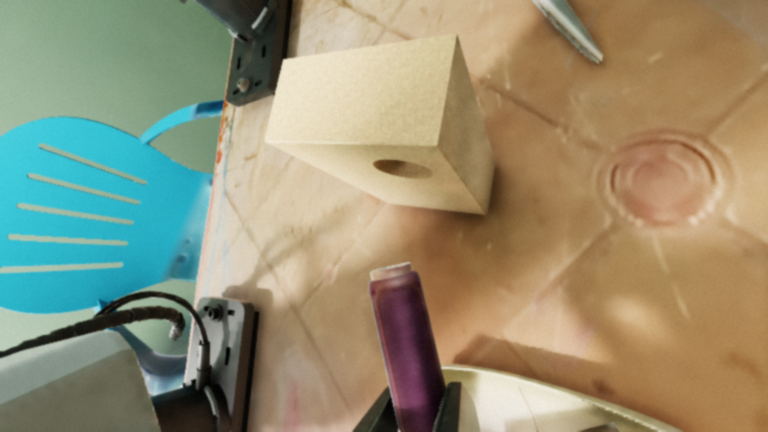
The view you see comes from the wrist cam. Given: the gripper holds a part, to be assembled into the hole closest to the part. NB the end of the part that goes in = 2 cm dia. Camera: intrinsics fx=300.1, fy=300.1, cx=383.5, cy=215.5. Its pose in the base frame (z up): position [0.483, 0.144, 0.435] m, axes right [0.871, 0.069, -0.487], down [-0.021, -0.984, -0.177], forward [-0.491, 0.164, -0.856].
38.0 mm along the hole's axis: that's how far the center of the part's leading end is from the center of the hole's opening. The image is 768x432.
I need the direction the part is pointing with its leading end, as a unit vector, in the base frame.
[-0.22, 0.96, 0.19]
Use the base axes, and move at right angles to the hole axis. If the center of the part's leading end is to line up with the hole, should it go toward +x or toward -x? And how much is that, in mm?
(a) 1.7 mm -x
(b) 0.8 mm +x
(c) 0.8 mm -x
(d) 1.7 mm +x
a
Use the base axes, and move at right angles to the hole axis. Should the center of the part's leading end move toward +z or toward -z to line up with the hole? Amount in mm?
1.0 mm +z
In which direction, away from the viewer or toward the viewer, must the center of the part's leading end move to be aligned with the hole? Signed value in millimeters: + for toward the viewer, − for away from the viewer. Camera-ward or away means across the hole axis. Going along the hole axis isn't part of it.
+0.1
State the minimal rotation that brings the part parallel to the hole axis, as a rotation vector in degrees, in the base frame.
[-11, 2, -21]
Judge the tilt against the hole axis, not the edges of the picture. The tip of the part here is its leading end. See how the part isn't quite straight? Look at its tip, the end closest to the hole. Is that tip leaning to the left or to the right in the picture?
Left
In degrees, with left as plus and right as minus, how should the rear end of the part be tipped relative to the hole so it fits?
+24°
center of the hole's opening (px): (403, 169)
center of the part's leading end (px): (390, 267)
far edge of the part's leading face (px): (390, 265)
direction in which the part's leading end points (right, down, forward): [-0.22, -0.97, 0.10]
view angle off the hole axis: 75 deg
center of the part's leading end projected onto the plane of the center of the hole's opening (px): (408, 170)
